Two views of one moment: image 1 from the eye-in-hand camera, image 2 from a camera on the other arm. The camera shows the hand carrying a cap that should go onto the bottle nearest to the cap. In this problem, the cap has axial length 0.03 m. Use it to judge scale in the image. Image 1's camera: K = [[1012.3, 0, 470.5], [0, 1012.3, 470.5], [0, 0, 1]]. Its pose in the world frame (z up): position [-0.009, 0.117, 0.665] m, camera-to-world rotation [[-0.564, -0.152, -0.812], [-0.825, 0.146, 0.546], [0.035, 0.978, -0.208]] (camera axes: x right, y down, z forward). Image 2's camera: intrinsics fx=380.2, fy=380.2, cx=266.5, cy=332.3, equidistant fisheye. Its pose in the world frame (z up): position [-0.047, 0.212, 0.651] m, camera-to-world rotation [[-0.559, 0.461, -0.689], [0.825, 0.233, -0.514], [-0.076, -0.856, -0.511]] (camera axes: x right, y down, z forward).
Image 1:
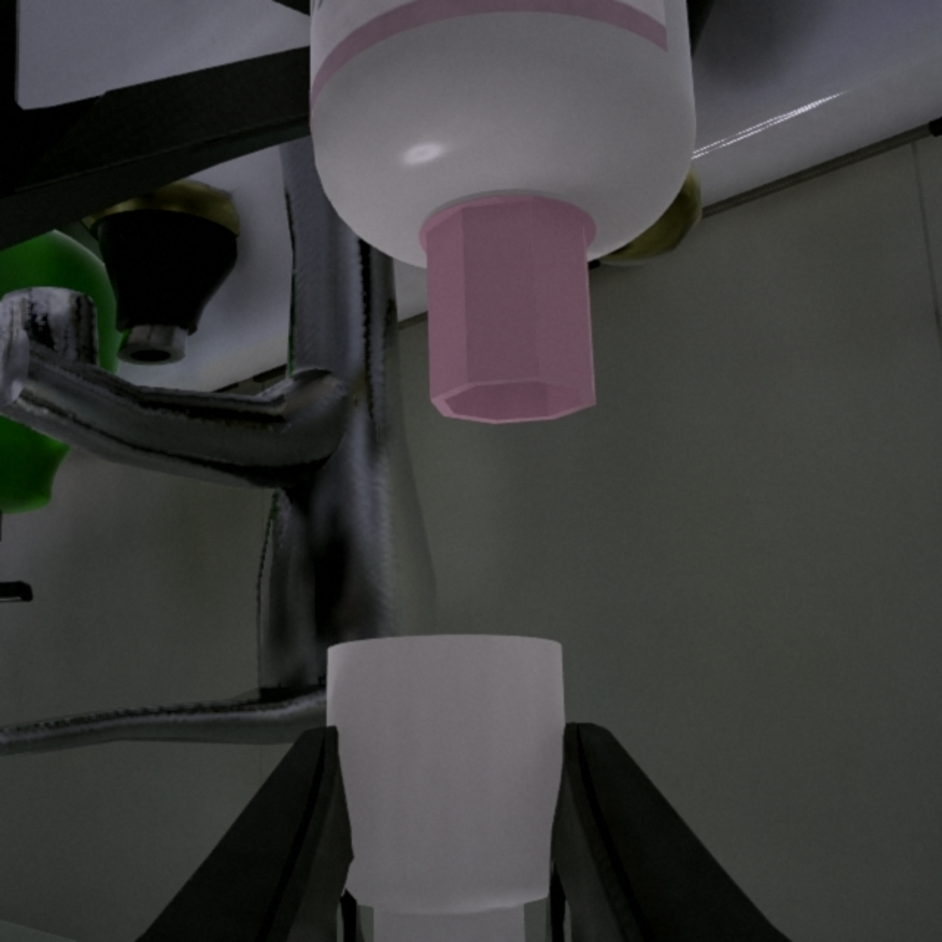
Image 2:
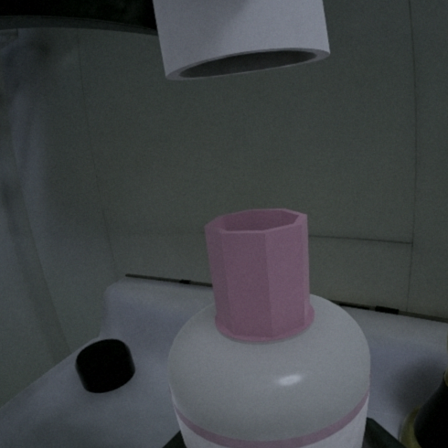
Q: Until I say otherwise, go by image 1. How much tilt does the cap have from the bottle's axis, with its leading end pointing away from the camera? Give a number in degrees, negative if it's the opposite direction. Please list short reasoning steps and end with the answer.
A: Leading end at [445, 648]
20 mm back along its center line: [448, 858]
If it were straight, that would be at [451, 856]
The difference has a component of 2.5 px nearer to the camera
At about 1.76 px/mm, that's 2.5 / 1.76 = 1.4 mm
Its tail end leans asin(1.4 / 20) = 4° that way, so its leading end points further from the camera
So: 4

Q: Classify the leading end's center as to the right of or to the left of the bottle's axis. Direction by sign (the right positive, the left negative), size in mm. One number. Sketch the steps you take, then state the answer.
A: Leading end at [445, 648], bottle at [515, 402]
Gap along the axis ≈ 26.3 mm
Pushed straight on, it lands at [437, 399]
Its miss has a component of 77.2 px to the left
Scale that way ≈ 9.26 px/mm
Offset = 77.2 / 9.26 = 8.3 mm
So: -8.3

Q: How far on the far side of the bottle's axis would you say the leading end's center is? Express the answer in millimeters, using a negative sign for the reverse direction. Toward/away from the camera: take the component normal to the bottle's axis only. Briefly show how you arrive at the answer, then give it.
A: Image 1: leading end at [445, 648], bottle at [515, 402]
Image 2: leading end at [247, 64], bottle at [255, 219]
Let g be the gap along the axis, d the offset away from image 1's camera, and s the offset to the right in image 1
s ≈ -8.3 mm
In image 1 it looks 24.7 mm out along the axis: 0.96 g + 0.27 d + 0.01 s = 24.7
In image 2 it looks 0.9 mm across the axis (right is positive): 0.94 d - 0.34 s = 0.9
Solving: g = 26.4 mm, d = -2.0 mm
So: -2.0

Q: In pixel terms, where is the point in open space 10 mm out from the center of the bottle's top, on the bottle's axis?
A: [519, 492]

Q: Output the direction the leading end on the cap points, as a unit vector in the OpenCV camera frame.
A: [-0.02, -0.96, 0.28]

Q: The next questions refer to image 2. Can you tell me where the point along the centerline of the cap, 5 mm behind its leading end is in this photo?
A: [242, 33]

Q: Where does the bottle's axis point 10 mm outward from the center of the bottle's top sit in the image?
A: [250, 164]

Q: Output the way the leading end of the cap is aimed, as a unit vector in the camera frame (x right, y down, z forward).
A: [0.14, 0.83, 0.54]

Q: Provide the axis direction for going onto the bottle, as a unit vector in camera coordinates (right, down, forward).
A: [0.08, 0.86, 0.51]

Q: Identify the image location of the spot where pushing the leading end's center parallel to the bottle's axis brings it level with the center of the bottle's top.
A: [262, 231]

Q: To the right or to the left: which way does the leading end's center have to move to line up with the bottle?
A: Left

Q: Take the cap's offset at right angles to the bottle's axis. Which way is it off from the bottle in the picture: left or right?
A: Right

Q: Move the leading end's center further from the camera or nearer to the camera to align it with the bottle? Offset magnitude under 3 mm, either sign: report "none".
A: Further

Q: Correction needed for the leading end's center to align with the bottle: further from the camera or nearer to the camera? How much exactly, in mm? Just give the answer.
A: 8.5 mm further
